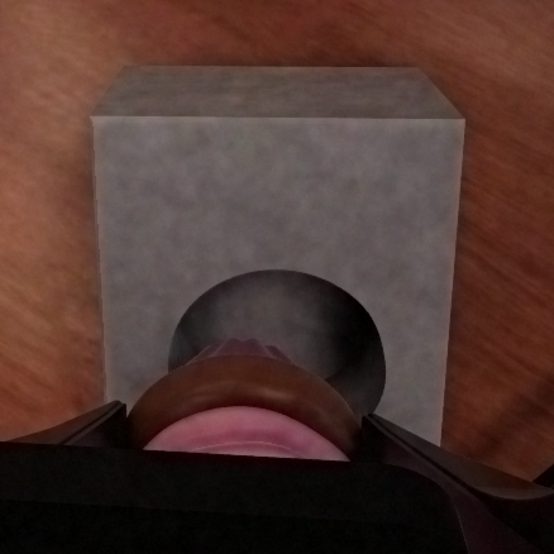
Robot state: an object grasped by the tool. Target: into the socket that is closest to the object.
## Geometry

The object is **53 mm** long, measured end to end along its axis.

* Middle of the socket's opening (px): [276, 368]
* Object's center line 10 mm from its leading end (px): [242, 417]
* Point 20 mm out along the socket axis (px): [280, 434]
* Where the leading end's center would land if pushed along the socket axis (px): [242, 366]
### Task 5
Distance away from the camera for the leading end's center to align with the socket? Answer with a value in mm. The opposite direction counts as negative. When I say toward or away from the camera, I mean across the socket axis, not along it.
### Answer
0.3
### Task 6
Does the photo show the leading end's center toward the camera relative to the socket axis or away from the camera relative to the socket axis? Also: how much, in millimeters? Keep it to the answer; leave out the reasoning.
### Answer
Toward, 0.3 mm
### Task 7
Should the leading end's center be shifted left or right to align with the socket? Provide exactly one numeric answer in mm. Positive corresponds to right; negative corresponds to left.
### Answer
8.4
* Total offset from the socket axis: 8.4 mm
